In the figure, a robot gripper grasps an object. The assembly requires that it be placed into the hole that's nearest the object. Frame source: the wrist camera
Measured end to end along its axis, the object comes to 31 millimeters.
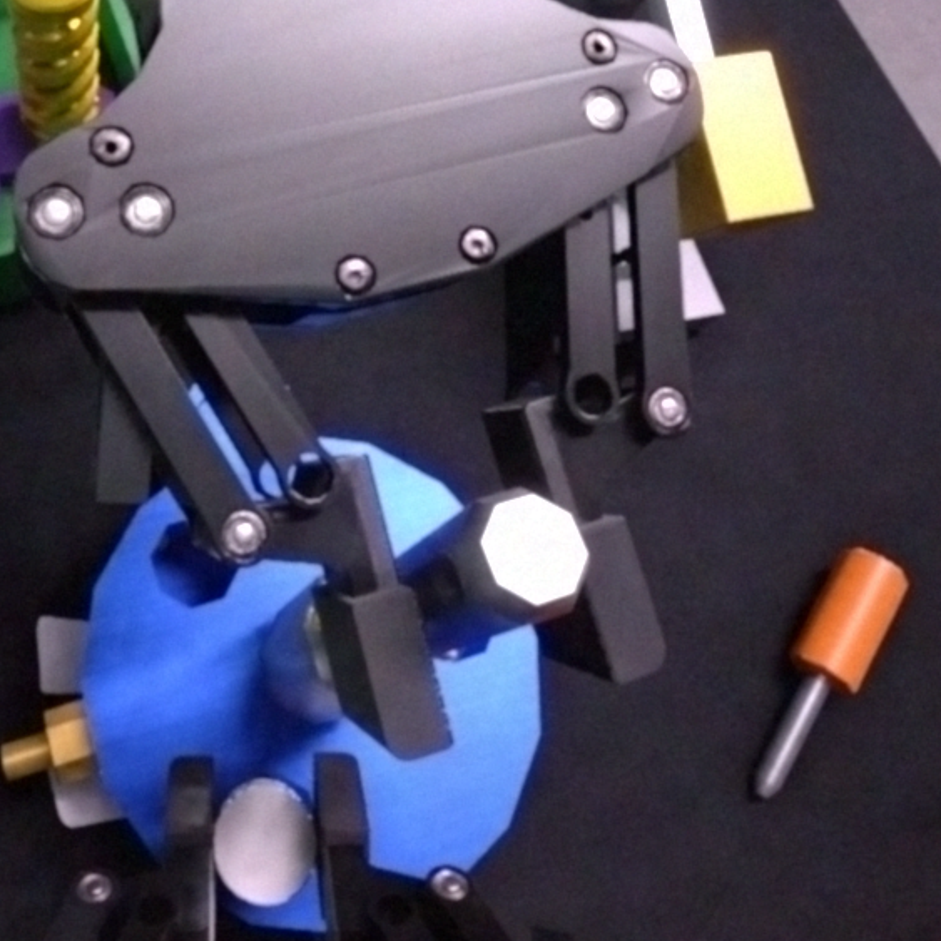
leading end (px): (263, 829)
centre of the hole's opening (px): (271, 826)
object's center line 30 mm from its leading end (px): (264, 843)
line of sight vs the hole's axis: 9°

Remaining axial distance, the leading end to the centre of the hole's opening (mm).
Hard to tell when looking along the axis: probably 0 to 24 mm. A look from the side would help.
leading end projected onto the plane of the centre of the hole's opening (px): (261, 828)
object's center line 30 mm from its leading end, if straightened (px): (287, 837)

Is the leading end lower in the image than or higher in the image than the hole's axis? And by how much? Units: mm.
lower, 0.3 mm

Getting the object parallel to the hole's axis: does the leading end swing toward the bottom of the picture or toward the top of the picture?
down

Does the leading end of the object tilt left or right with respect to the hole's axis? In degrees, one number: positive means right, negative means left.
7

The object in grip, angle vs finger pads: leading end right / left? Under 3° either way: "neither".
neither
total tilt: 8°
